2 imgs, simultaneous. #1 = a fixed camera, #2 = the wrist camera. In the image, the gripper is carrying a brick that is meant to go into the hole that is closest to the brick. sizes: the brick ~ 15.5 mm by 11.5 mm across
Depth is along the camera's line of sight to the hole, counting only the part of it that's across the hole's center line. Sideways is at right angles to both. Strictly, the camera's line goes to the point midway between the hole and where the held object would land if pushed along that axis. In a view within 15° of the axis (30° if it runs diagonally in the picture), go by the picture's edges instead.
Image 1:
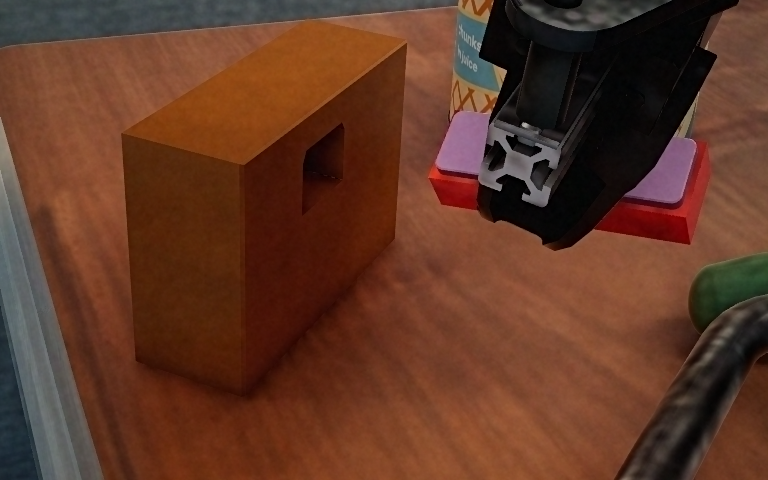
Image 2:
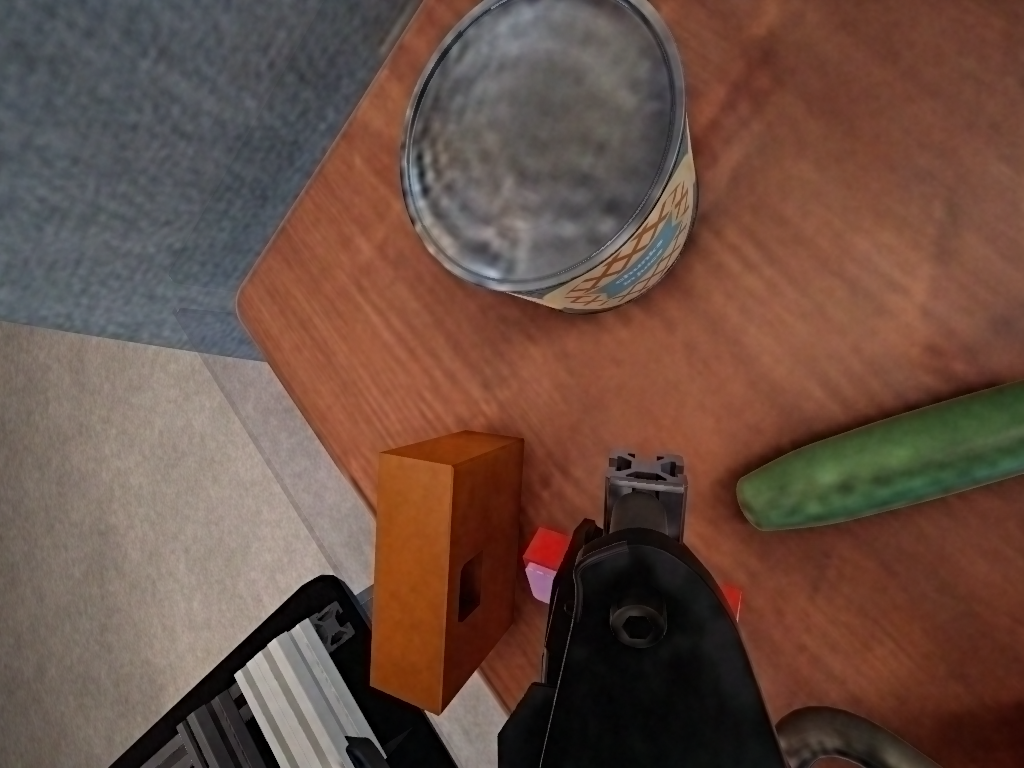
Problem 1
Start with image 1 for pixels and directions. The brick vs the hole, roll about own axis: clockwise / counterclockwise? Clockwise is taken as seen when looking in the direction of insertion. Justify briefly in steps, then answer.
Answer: Across its leading end, its midline runs from (433, 188) to (459, 121)
Matched to the hole, that would run from (429, 170) to (462, 139)
So it's rolled about 33° counterclockwise
=> counterclockwise
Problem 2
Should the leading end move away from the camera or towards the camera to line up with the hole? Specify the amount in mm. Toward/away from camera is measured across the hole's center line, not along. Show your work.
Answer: Image 1: leading end at (446, 154), hole at (323, 167)
Image 2: leading end at (534, 562), hole at (470, 586)
Let g be the gap along the axis, d the offset away from image 1's camera, and s the offset downward in image 1
s ≈ -7.9 mm
In image 1 it looks 21.9 mm out along the axis: 0.92 g + 0.4 d + 0.01 s = 21.9
In image 2 it looks -9.8 mm across the axis (down is positive): -1.0 d - 0.05 s = -9.8
Solving: g = 19.5 mm, d = 10.2 mm
=> towards, 10.2 mm
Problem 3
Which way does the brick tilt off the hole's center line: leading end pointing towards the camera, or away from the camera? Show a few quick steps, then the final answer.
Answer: If it were straight, the brick would be seen about 72° from end-on
It's seen about 67° from end-on
Its tail end leans 72 - 67 = 5° towards the camera, so its leading end points away from the camera
=> away
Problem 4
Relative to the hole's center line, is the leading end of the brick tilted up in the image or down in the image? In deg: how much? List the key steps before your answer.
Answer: Leading end at (446, 154)
30 mm back along its center line: (599, 176)
If it were straight, that would be at (599, 191)
The difference has a component of 14.8 px up in the image
At about 5.57 px/mm, that's 14.8 / 5.57 = 2.7 mm
Its tail end leans asin(2.7 / 30) = 5° that way, so its leading end points down in the image
=> down, 5°
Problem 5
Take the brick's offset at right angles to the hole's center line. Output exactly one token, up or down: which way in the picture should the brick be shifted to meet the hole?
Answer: down
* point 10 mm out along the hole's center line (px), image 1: (371, 179)
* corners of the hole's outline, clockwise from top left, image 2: (461, 566), (483, 549), (480, 604), (457, 626)
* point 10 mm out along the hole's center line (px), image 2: (502, 595)
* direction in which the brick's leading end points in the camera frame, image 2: [-0.85, -0.12, 0.51]
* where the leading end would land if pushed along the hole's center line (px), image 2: (469, 546)
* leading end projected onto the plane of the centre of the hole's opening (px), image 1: (353, 132)
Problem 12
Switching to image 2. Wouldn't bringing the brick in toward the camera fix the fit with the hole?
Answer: No
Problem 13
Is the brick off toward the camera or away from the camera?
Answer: toward the camera
